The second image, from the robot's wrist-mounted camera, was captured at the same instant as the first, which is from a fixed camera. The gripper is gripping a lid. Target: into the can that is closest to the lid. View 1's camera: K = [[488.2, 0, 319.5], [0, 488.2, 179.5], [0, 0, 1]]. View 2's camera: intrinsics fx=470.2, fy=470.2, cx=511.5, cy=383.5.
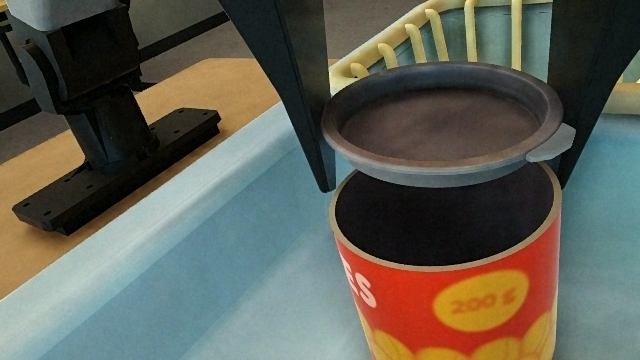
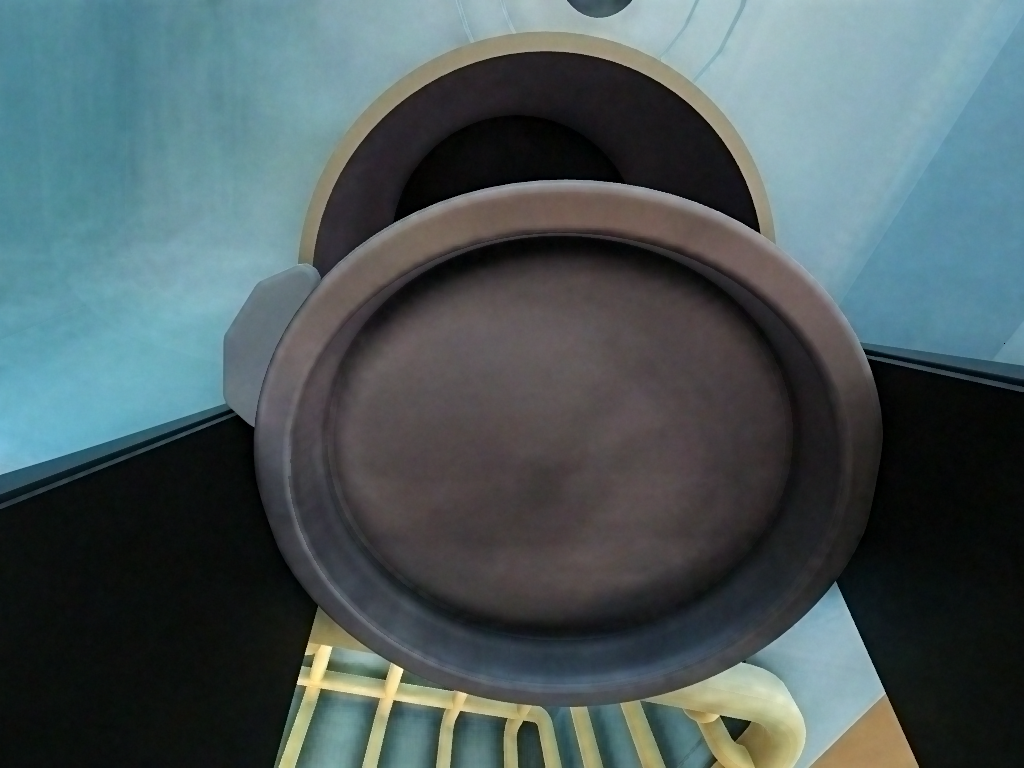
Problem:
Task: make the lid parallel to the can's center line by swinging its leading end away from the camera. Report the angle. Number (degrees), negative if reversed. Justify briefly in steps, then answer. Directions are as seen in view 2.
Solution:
If it were straight, the lid would be seen about 36° from end-on
It's seen about 33° from end-on
Its rear end leans 36 - 33 = 3° toward the camera, so its leading end points away from the camera
Answer: -3
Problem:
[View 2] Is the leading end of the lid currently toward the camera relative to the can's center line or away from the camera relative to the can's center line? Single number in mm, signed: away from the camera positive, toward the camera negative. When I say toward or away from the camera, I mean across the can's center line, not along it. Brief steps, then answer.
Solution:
View 2: leading end at [553, 468], can at [540, 318]
View 1: leading end at [435, 130], can at [437, 193]
Let g be the gap along the axis, d the offset away from view 2's camera, and s the offset to the right in view 2
s ≈ -3.6 mm
In view 2 it looks 18.0 mm out along the axis: 0.31 g + 0.95 d + 0.09 s = 18.0
In view 1 it looks 18.4 mm out along the axis: 0.82 g + 0.56 d - 0.07 s = 18.4
Solving: g = 11.5 mm, d = 15.5 mm
Answer: +15.5
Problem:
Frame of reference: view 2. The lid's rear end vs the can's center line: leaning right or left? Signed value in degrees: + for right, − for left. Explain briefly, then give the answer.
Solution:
Leading end at [553, 468]
10 mm back along its center line: [556, 521]
If it were straight, that would be at [565, 523]
The difference has a component of 8.2 px left
At about 9.46 px/mm, that's 8.2 / 9.46 = 0.9 mm
Its rear end leans asin(0.9 / 10) = 5° that way, so its leading end points right
Answer: -5
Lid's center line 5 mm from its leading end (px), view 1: [435, 115]
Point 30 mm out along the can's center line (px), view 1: [424, 94]
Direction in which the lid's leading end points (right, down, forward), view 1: [0.15, 0.82, 0.55]
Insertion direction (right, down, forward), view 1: [0.23, 0.83, 0.50]
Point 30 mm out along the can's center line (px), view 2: [583, 434]
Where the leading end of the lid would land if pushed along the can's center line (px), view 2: [543, 424]
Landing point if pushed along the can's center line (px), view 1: [439, 163]
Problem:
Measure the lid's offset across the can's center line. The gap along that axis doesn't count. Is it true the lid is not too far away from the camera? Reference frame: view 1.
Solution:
No
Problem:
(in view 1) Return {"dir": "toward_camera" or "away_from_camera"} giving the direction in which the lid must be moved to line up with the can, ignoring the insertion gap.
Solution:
{"dir": "toward_camera"}
